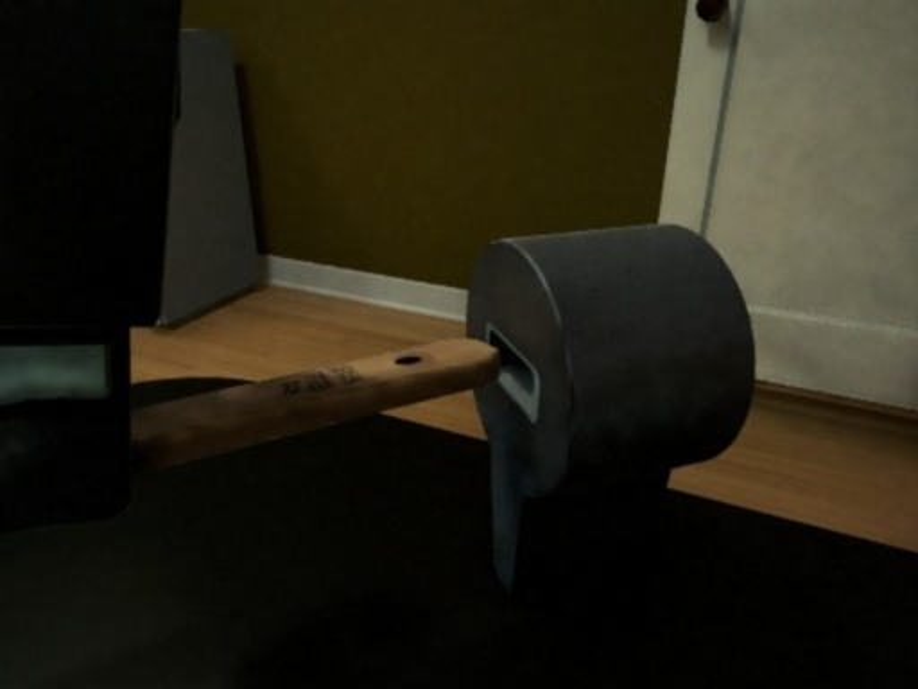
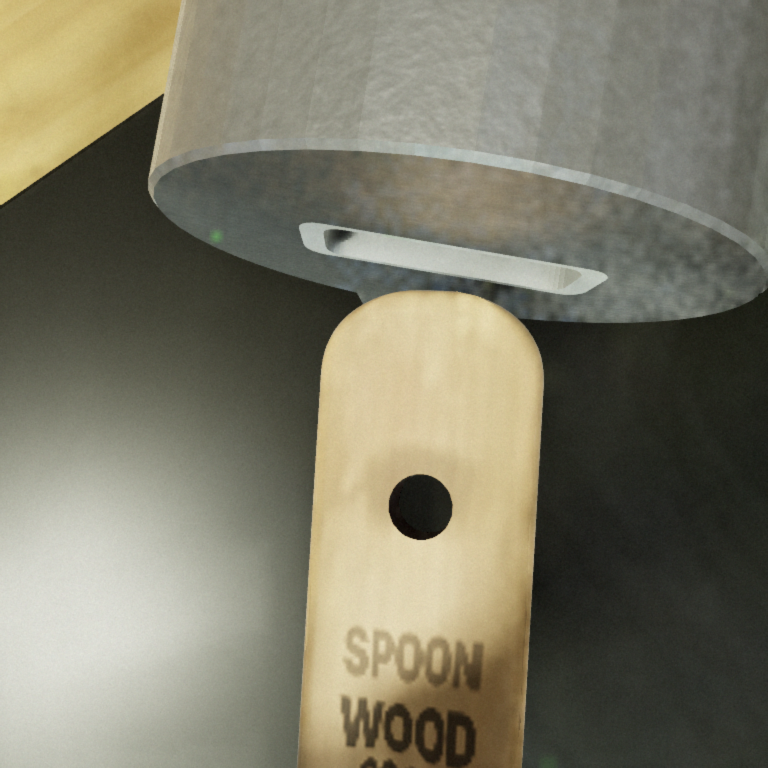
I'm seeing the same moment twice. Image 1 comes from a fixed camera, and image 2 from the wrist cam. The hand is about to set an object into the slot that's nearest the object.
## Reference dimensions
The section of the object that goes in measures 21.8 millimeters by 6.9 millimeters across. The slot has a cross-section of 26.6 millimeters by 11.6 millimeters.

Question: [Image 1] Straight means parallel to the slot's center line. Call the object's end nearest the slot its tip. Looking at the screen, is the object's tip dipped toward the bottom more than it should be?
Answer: No

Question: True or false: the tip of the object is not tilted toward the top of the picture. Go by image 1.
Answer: False

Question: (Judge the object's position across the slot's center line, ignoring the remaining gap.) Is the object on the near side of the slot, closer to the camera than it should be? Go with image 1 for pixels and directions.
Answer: Yes

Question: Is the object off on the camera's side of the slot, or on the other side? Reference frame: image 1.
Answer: the camera's side

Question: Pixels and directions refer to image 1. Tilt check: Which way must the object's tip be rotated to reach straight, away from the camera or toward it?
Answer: The tip must be rotated 5° toward the camera.

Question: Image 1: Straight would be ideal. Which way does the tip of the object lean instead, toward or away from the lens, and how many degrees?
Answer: Away from the lens, 5°

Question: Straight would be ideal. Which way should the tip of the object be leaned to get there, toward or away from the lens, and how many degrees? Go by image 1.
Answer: Toward the lens, 5°

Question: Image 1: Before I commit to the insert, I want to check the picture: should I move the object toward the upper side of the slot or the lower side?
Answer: Move it toward the lower side in the picture.

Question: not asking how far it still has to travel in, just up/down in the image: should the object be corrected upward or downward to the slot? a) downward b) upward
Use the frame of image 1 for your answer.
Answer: a

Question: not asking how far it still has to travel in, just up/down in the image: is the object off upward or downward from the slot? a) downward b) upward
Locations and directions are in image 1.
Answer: b

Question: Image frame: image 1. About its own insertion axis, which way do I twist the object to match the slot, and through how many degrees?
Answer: Clockwise, through 12 degrees.
